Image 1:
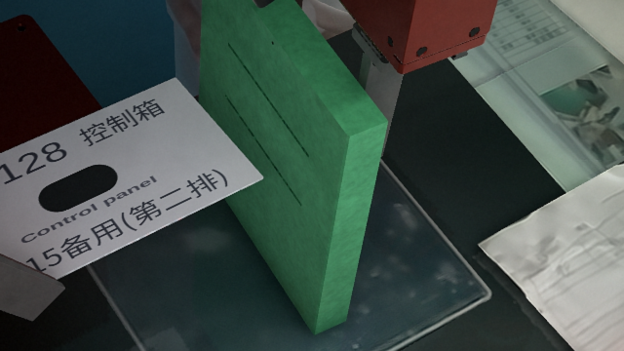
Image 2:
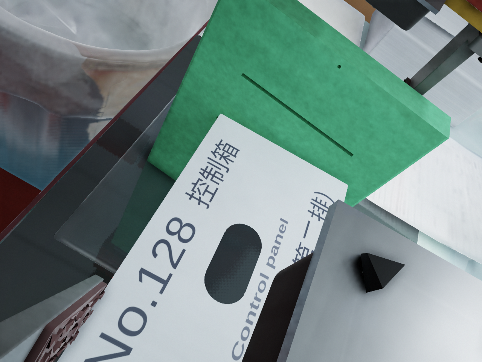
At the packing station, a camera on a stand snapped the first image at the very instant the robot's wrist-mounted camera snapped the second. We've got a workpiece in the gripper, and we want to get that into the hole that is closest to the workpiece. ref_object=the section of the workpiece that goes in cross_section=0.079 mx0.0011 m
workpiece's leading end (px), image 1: (218, 126)
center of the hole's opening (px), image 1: (267, 98)
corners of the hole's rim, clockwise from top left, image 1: (228, 42), (308, 155), (308, 157), (228, 45)
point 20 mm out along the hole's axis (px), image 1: (230, 112)
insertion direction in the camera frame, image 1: [0.86, -0.35, 0.37]
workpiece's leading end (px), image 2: (284, 149)
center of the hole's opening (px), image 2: (297, 115)
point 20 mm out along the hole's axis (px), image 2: (286, 134)
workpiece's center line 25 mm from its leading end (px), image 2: (271, 181)
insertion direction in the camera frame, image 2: [0.40, -0.64, 0.66]
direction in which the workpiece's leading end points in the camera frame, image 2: [0.35, -0.68, 0.64]
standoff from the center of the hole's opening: 28.1 mm
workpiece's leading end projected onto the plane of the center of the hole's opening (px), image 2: (300, 121)
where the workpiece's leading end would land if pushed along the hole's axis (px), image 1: (270, 106)
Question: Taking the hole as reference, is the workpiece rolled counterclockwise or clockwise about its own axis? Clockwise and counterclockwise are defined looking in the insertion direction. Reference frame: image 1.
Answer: counterclockwise
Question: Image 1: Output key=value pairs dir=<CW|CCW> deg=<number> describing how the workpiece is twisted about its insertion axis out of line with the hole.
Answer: dir=CCW deg=5.0
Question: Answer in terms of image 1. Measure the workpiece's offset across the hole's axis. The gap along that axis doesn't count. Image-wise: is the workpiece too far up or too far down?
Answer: Too far down
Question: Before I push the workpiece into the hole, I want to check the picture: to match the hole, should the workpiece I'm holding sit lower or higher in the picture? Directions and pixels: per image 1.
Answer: higher
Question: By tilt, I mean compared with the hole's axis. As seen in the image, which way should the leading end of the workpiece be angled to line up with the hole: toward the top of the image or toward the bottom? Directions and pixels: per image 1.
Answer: bottom
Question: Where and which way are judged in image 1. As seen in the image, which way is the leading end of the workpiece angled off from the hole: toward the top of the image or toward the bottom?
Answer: top
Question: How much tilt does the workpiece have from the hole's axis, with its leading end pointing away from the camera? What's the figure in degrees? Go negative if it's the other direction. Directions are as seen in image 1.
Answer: 1.8
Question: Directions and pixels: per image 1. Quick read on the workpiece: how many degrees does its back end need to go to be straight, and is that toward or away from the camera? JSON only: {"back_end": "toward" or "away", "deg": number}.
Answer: {"back_end": "away", "deg": 1.8}
